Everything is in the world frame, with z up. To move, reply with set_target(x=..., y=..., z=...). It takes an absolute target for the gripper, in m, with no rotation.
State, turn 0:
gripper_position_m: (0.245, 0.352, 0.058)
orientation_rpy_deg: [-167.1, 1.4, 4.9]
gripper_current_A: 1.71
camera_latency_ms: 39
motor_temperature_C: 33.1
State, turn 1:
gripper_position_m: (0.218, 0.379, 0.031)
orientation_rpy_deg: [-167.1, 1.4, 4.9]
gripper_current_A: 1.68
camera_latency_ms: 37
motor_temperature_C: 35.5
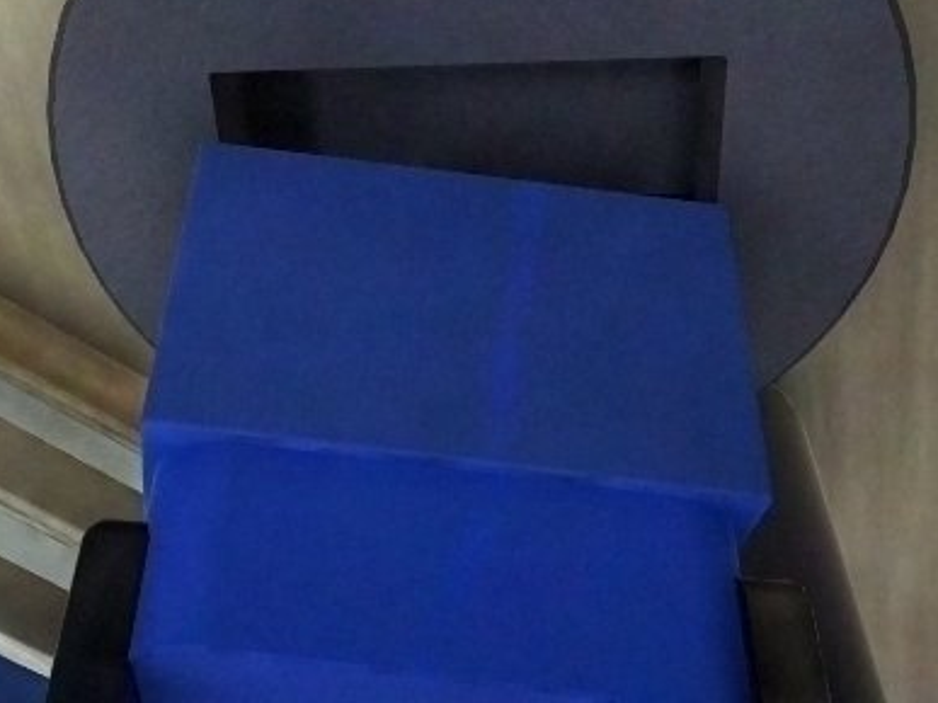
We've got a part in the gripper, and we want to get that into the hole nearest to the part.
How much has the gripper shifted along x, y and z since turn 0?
(-0.027, 0.027, -0.027)
